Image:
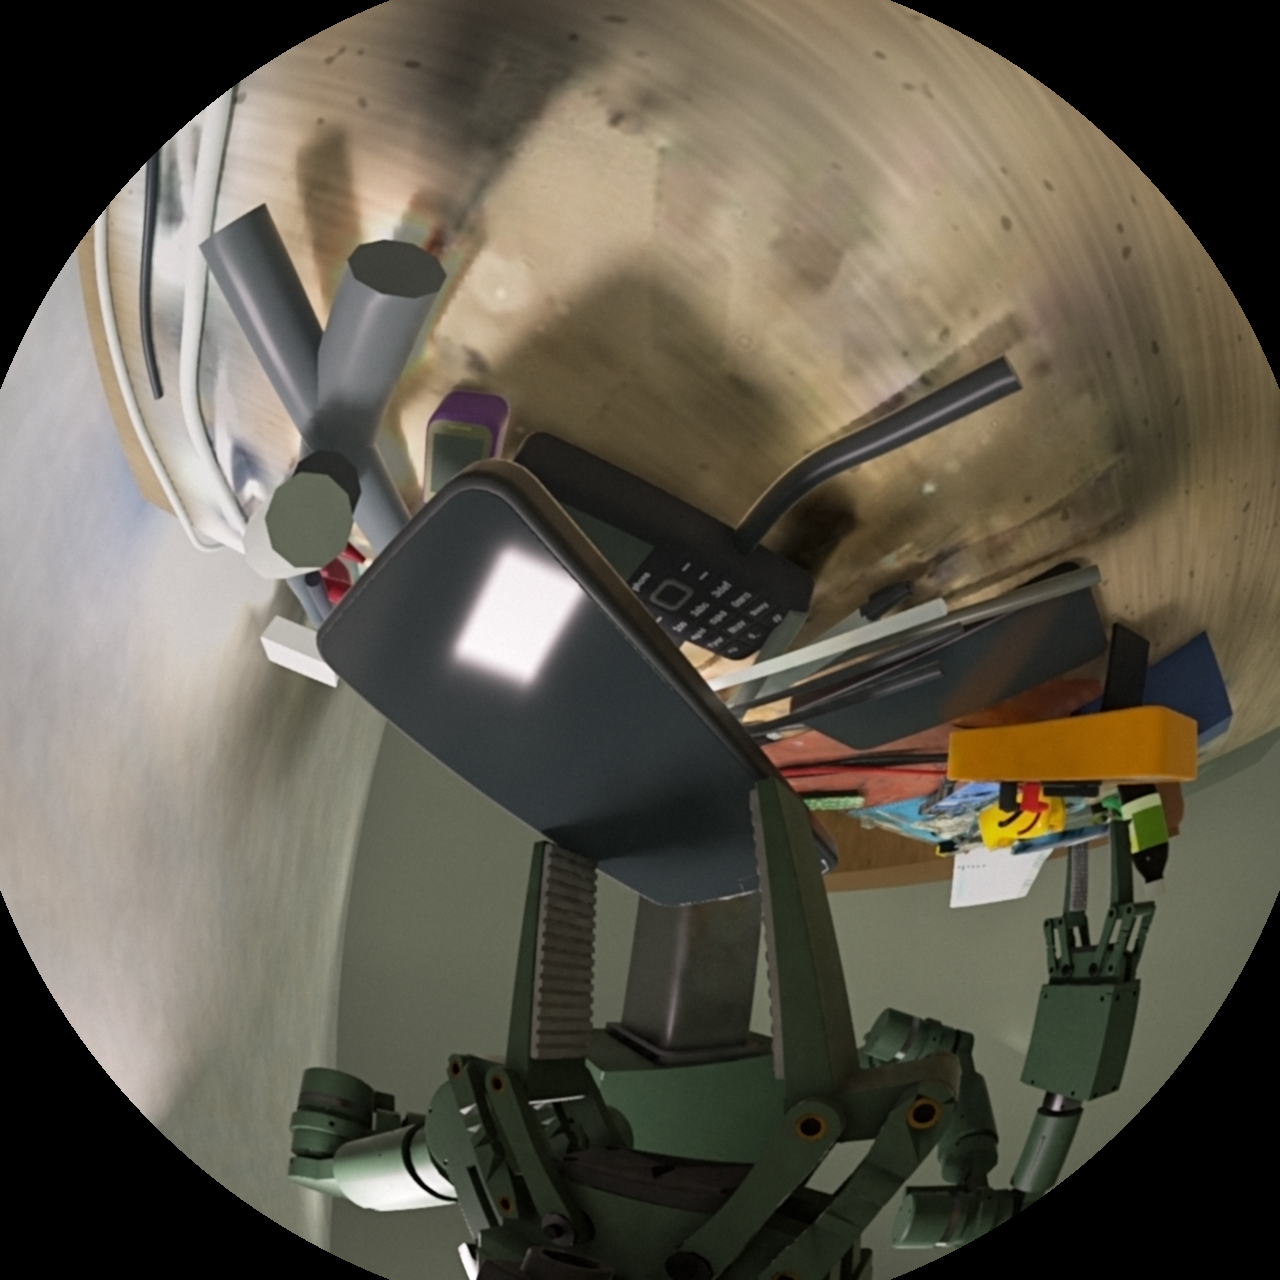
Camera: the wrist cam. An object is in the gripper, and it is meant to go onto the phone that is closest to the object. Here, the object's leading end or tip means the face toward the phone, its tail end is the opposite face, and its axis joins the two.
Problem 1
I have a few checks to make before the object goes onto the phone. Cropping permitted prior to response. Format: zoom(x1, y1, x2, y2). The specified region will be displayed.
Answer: zoom(180, 360, 960, 1140)
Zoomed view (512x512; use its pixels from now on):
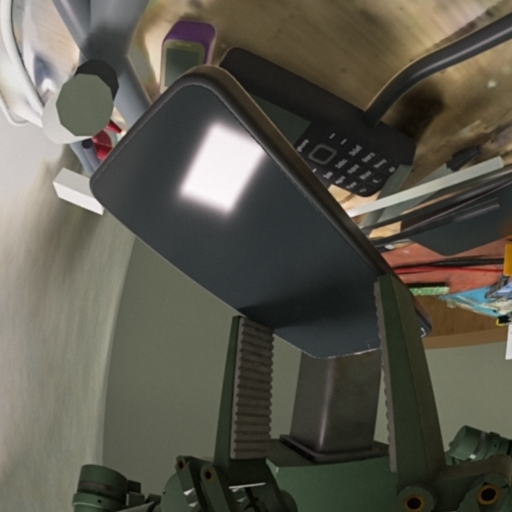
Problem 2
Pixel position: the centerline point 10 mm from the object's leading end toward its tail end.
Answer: (284, 286)
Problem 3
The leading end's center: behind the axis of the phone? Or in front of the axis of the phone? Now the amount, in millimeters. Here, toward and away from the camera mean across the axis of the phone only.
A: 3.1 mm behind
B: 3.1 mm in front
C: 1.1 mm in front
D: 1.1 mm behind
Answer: A
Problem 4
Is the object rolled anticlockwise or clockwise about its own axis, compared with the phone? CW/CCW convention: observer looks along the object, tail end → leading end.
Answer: Clockwise
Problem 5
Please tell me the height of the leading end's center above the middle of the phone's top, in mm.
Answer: 63.6 mm
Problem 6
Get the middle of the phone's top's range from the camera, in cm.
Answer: 16.1 cm
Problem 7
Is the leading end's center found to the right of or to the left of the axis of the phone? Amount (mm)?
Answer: Right, 2.2 mm
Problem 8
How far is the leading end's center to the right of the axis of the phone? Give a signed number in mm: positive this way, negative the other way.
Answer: +2.2
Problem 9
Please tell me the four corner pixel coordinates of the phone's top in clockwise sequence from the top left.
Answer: (219, 70), (408, 165), (358, 197), (195, 128)
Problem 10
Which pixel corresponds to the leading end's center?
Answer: (287, 266)
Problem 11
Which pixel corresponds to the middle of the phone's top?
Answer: (302, 145)
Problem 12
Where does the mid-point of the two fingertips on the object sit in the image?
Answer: (314, 301)
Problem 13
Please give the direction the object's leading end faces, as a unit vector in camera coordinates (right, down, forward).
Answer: [0.11, -0.62, 0.78]
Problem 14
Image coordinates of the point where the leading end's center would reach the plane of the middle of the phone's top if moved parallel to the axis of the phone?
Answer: (306, 149)
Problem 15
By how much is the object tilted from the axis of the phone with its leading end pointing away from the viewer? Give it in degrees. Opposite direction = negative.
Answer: +18.9
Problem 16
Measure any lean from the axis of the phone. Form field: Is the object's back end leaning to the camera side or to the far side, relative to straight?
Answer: The back end leans 18.9° to the camera side.
